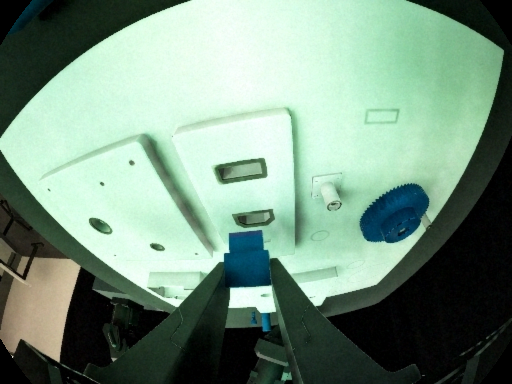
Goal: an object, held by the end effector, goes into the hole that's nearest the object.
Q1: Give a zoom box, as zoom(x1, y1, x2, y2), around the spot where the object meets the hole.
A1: zoom(180, 160, 320, 300)
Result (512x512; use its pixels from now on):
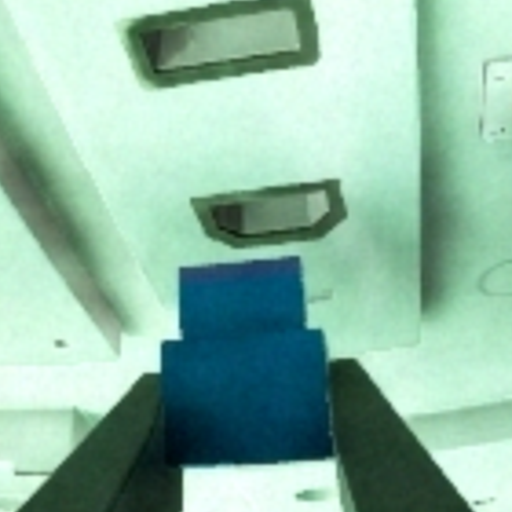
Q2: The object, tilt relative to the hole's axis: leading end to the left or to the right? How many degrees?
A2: 1° left
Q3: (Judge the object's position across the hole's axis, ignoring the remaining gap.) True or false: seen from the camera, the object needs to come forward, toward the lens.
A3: False
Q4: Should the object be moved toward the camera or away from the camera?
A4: away from the camera
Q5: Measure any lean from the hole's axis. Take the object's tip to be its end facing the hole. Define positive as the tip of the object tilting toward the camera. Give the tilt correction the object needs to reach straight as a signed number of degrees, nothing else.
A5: -16
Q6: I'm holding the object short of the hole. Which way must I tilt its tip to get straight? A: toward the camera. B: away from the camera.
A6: B
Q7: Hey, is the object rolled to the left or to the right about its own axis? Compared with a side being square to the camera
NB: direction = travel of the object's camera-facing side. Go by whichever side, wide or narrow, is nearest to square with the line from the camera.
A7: left
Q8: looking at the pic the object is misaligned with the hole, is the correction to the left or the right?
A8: to the right
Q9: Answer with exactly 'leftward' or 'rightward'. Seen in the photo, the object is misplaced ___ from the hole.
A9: leftward
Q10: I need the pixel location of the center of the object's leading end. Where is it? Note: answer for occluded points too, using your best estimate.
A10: (243, 269)
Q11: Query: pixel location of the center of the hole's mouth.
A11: (270, 217)
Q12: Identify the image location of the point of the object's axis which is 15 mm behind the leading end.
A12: (249, 376)
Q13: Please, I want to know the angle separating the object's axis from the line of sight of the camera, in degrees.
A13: 73
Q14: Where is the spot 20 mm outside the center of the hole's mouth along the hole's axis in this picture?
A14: (276, 326)
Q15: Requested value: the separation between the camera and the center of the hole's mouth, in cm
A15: 12.0 cm
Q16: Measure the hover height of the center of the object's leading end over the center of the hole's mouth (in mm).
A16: 16.1
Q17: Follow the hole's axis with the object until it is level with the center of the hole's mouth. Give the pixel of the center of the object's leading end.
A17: (241, 180)
